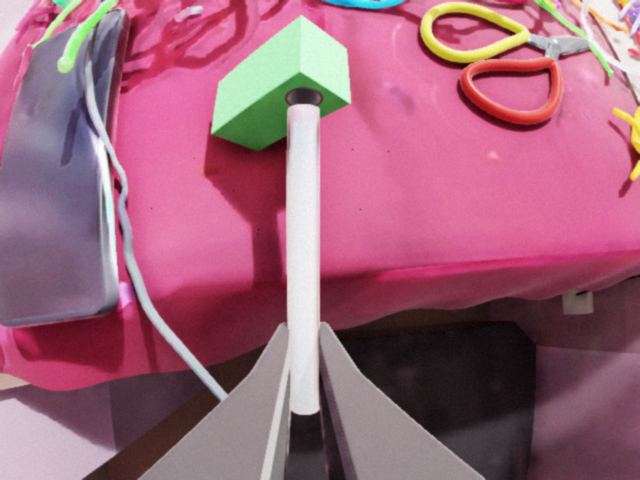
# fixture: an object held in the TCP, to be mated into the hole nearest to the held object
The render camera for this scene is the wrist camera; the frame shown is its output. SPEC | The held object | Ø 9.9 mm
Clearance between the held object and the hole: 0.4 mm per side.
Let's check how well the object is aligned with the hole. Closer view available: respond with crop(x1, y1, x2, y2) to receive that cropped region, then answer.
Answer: crop(210, 70, 390, 250)
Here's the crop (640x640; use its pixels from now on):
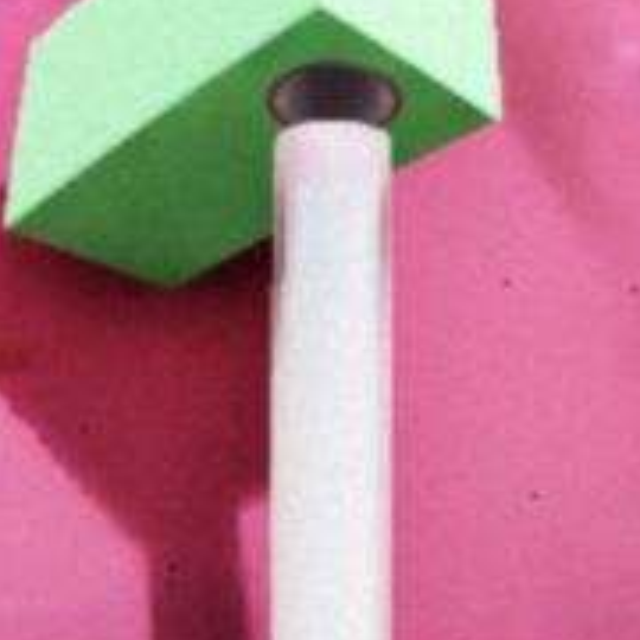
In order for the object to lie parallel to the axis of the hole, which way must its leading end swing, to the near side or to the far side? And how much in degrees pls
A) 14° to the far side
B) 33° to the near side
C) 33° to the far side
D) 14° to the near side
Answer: A
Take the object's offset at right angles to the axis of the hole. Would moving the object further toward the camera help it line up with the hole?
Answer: No
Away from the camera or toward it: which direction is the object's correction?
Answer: Away from the camera.
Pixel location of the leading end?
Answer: (332, 140)
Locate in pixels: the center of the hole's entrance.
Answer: (334, 101)
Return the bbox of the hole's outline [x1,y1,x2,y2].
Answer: [276, 67, 392, 133]
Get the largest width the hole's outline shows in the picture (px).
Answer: 117 px
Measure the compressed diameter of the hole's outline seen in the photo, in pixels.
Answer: 66 px
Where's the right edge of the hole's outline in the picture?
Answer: (393, 102)
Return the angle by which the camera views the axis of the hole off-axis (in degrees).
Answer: 54°
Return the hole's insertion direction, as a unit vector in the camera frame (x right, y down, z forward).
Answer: [-0.01, -0.98, 0.20]
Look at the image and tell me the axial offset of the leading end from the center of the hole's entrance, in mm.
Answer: 5.6 mm
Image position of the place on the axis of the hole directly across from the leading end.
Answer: (333, 151)
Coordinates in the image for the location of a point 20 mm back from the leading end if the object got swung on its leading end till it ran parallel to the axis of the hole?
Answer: (331, 344)
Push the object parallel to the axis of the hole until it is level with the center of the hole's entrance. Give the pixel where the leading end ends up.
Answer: (333, 90)
